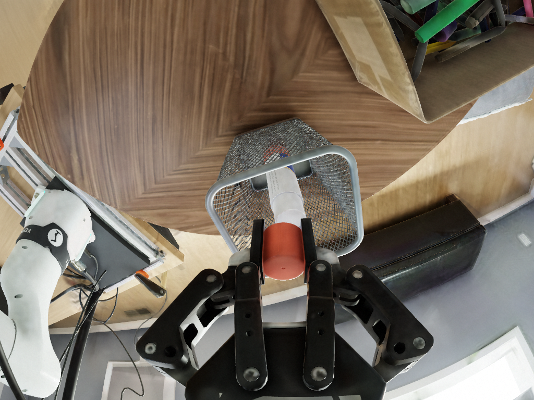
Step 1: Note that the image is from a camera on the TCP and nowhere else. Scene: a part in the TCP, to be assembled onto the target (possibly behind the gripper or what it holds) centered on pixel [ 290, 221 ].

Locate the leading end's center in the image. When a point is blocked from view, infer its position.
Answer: [283, 236]
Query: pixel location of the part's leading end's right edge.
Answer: [303, 234]
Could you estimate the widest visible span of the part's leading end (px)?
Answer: 41 px
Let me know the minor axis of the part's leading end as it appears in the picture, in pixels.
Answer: 28 px
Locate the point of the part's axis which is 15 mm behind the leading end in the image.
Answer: [283, 254]
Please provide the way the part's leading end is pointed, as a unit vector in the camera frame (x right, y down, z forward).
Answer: [0.03, -0.62, 0.79]
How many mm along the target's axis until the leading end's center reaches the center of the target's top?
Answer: 20 mm
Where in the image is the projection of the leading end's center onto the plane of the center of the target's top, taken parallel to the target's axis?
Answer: [279, 216]
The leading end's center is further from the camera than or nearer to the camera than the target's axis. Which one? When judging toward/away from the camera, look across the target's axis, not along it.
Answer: Nearer
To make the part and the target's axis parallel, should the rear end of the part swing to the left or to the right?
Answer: Right
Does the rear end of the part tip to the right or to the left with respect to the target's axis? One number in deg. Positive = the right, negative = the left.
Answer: -6
